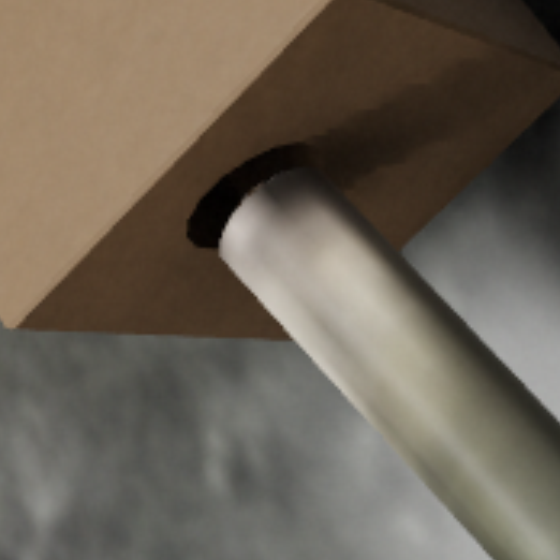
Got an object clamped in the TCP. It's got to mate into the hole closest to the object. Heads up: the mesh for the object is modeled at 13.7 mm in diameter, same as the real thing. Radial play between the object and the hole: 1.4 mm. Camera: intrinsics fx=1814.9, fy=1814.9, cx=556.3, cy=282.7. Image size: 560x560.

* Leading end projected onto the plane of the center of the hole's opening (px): (256, 196)
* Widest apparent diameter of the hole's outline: 160 px
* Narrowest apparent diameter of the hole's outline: 69 px
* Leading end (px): (262, 204)
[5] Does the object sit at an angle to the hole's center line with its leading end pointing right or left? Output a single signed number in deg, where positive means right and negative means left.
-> -7
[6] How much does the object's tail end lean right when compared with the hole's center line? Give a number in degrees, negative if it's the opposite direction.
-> 7
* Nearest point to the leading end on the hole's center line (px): (262, 204)
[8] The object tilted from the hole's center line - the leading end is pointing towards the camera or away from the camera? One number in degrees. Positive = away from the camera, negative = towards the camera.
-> 3
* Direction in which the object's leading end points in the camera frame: [-0.66, -0.67, 0.35]
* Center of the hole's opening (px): (256, 196)
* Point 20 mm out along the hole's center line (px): (359, 342)
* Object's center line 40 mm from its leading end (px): (509, 472)
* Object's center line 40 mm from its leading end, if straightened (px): (476, 507)
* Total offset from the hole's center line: 0.0 mm
